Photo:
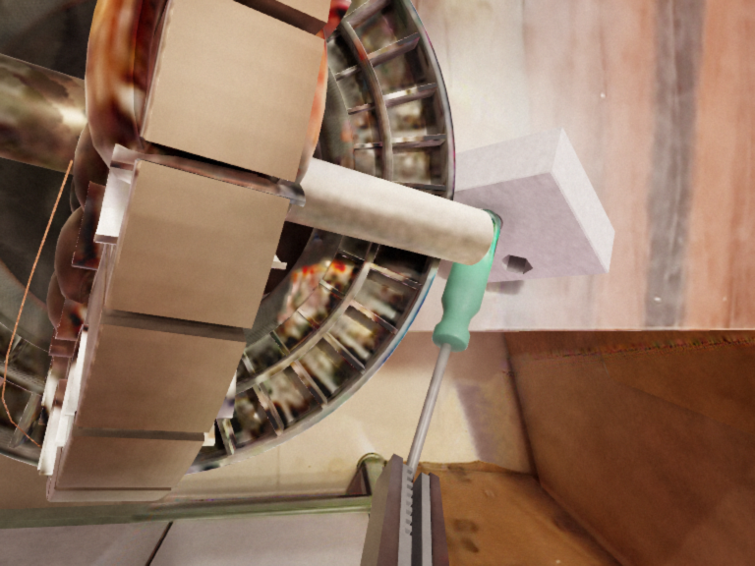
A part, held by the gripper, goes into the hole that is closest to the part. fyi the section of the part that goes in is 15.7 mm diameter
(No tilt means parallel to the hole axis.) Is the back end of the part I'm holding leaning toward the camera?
Yes.

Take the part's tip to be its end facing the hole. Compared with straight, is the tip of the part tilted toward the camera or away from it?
The tip is tilted 3.1° away from the camera.

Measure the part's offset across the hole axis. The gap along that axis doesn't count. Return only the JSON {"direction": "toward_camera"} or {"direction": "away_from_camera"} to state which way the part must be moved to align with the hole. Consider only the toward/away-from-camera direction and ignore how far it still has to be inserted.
{"direction": "away_from_camera"}
